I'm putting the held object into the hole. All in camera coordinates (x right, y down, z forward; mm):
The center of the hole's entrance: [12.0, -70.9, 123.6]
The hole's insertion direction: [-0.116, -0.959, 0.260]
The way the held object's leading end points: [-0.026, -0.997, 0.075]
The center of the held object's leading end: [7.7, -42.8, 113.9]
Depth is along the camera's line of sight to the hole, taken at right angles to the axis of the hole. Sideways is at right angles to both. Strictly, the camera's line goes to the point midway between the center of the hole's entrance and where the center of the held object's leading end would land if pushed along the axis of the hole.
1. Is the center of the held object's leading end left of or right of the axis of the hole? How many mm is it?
left, 7.2 mm
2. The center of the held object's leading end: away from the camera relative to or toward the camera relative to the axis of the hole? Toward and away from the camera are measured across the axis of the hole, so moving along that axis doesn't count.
toward
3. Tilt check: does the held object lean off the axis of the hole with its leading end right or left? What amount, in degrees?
right, 7°
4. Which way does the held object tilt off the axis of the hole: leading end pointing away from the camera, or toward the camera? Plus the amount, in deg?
toward, 10°
